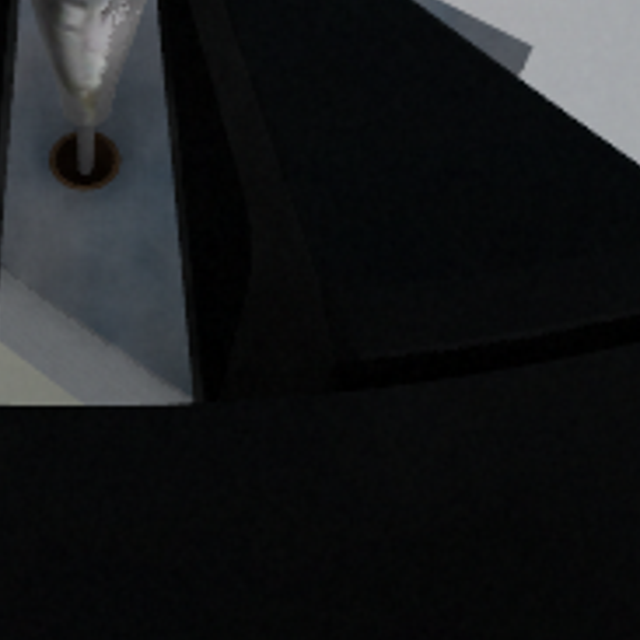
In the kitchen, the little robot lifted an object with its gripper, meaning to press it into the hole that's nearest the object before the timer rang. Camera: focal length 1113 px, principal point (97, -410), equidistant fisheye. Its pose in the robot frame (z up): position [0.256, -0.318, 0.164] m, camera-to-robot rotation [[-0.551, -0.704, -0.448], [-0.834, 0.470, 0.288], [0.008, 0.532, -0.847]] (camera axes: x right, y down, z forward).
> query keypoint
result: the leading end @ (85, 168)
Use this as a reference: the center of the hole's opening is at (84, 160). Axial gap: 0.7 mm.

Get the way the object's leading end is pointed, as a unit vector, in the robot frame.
[-0.83, 0.56, 0.00]
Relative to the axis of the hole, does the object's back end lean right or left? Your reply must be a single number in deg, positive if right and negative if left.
0
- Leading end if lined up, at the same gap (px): (84, 157)
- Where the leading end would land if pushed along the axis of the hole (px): (85, 170)
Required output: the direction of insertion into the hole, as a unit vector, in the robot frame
[-0.83, 0.56, 0.00]
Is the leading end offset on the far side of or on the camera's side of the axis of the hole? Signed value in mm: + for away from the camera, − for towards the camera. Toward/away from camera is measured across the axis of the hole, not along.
-1.8
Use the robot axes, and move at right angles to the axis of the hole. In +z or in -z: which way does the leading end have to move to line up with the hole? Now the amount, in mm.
1.8 mm -z
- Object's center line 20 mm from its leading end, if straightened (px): (86, 99)
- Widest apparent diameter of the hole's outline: 59 px
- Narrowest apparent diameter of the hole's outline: 49 px
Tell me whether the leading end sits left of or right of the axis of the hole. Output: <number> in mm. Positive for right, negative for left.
+0.1
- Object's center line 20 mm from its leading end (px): (86, 99)
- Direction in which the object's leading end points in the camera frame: [-0.01, 0.85, 0.53]
